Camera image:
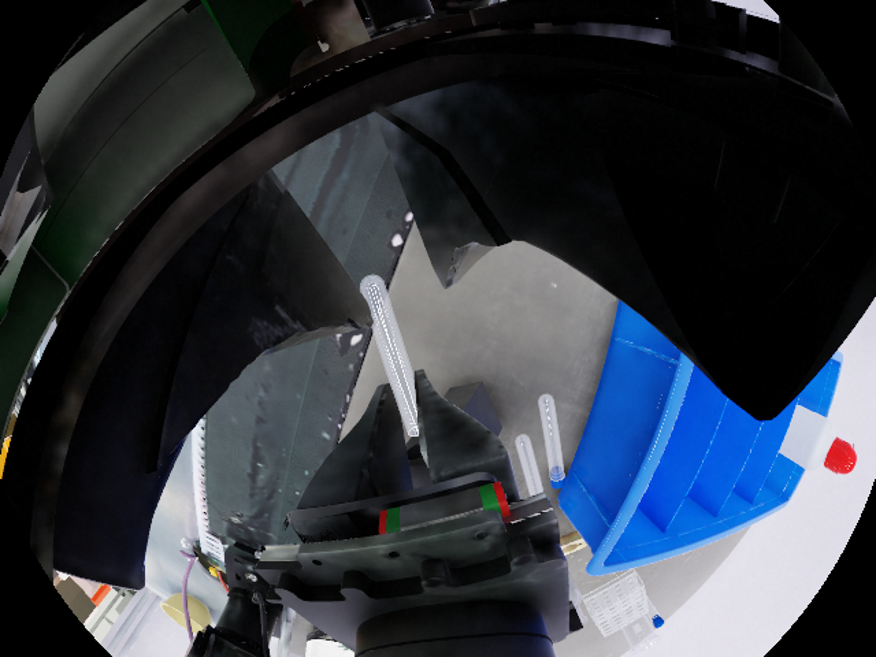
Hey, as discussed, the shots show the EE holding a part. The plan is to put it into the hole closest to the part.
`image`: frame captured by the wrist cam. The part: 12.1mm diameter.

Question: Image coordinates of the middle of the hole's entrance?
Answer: (417, 451)
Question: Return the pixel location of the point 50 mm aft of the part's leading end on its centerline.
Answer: (386, 330)
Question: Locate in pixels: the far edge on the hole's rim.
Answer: (414, 445)
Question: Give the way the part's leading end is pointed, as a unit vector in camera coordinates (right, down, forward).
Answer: [0.29, 0.95, 0.09]
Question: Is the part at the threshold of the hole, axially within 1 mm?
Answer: no
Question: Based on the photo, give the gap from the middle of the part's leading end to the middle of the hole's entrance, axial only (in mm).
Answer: 11.0 mm
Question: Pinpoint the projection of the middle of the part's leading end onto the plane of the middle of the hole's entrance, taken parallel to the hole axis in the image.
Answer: (429, 447)
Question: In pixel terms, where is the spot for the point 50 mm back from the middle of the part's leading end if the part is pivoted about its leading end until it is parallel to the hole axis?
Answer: (372, 337)
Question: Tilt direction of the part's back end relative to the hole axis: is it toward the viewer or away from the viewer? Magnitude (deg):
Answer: away, 3.1°
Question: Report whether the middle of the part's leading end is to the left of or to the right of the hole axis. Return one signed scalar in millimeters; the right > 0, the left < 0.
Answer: +6.2
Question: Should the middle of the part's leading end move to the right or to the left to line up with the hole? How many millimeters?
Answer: left, 6.2 mm
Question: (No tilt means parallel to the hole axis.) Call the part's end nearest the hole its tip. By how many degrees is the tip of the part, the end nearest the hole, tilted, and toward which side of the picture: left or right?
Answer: 8.1° to the left
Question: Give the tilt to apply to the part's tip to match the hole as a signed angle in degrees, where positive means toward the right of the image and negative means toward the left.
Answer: +8.1°
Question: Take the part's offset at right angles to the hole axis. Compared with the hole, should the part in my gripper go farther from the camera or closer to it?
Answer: It should go farther from the camera.
